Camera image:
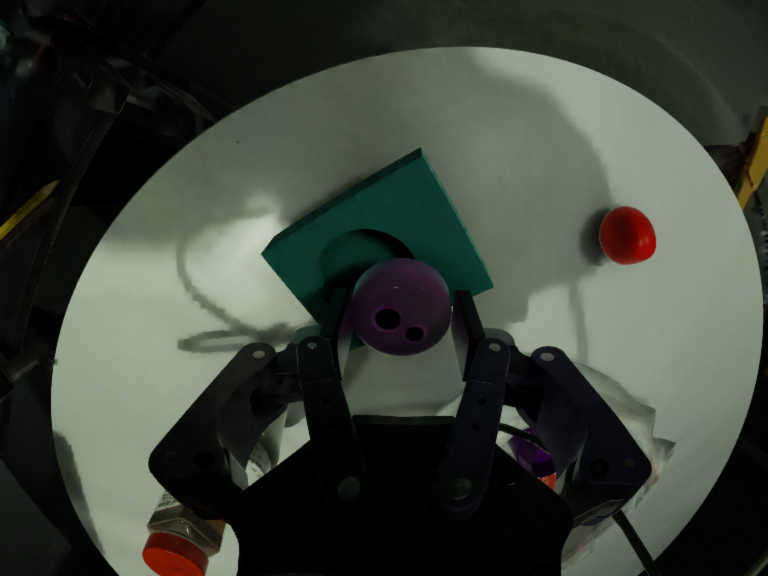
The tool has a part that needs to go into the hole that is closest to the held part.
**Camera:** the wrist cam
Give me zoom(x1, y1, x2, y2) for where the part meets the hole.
zoom(290, 100, 600, 410)
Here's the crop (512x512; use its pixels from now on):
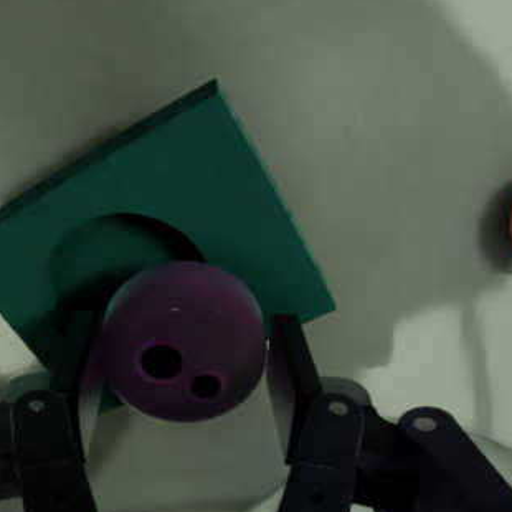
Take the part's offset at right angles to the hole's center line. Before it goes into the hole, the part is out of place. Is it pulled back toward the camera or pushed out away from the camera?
Pushed out
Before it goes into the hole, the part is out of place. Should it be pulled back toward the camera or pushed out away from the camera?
Pulled back
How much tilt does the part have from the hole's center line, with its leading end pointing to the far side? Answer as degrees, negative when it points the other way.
1
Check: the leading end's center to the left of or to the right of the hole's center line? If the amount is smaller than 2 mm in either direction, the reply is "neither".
right
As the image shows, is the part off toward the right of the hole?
Yes
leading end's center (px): [182, 331]
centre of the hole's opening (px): [125, 294]
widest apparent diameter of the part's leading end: 160 px
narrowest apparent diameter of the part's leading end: 134 px
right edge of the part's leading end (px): [262, 340]
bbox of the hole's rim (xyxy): [41, 213, 214, 364]
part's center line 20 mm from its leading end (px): [181, 374]
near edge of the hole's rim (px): [132, 213]
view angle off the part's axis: 33 degrees
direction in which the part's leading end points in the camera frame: [0.05, -0.52, 0.85]
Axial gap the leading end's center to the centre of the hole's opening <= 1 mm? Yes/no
no
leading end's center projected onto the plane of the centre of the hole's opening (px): [183, 314]
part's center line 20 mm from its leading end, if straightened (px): [181, 376]
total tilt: 1 degree
